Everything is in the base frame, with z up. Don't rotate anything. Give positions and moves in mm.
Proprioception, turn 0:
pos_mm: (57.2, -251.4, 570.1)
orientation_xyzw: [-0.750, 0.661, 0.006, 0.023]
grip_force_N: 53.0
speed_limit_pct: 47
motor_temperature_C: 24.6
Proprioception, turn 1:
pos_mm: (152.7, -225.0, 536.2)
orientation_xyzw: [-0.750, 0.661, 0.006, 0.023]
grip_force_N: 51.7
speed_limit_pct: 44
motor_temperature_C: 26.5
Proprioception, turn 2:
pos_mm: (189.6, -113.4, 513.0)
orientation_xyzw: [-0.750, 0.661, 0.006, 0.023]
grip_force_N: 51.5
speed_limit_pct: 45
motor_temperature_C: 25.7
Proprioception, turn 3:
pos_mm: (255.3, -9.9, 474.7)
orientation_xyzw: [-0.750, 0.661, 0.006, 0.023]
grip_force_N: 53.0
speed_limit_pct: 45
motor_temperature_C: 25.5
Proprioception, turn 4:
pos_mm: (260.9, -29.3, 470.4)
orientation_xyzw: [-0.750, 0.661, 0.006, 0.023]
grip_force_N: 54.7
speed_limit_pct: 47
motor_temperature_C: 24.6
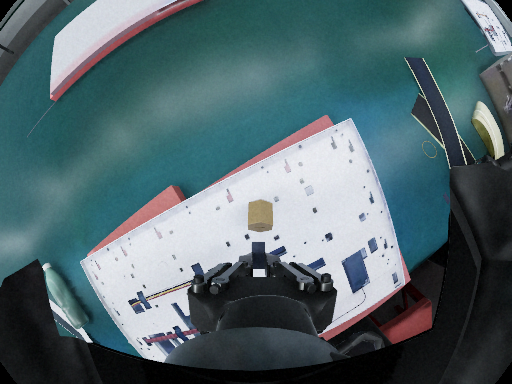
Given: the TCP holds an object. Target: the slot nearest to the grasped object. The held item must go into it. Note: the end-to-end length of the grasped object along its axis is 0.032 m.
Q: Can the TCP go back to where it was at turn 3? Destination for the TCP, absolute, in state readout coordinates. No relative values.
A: (255.3, -9.9, 474.7)
